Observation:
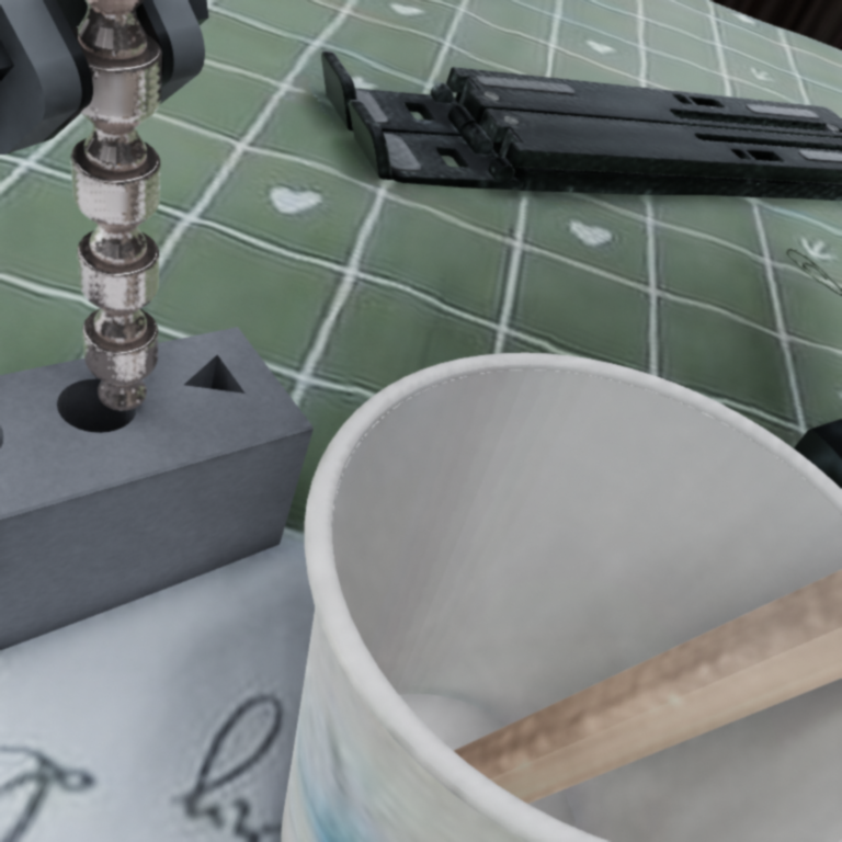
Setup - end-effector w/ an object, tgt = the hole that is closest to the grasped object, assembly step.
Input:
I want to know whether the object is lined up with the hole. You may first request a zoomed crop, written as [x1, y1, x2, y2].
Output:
[0, 170, 280, 450]
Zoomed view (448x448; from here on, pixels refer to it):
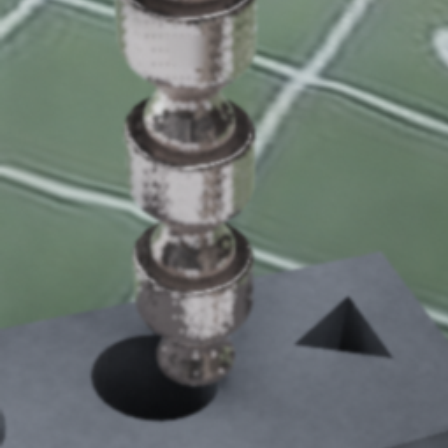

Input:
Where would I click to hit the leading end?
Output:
(196, 360)

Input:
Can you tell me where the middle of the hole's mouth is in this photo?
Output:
(156, 376)

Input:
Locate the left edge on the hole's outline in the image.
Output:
(91, 371)

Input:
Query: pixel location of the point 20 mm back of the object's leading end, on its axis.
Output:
(192, 221)

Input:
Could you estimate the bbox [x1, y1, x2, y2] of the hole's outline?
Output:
[91, 335, 219, 420]

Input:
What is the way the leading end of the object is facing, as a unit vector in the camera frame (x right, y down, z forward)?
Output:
[-0.21, 0.66, 0.72]

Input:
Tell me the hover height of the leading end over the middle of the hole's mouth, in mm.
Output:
2.5

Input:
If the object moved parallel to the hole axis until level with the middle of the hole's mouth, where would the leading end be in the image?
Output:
(194, 376)

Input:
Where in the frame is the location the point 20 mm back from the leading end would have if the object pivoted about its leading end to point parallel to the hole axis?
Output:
(210, 214)

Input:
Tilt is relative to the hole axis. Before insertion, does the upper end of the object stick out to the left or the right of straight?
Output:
left

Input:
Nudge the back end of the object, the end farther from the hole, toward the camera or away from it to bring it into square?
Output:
Away from it

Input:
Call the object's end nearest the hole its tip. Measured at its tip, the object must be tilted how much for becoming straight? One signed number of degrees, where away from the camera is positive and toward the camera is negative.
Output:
-3°

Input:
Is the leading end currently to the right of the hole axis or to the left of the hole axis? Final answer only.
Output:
right
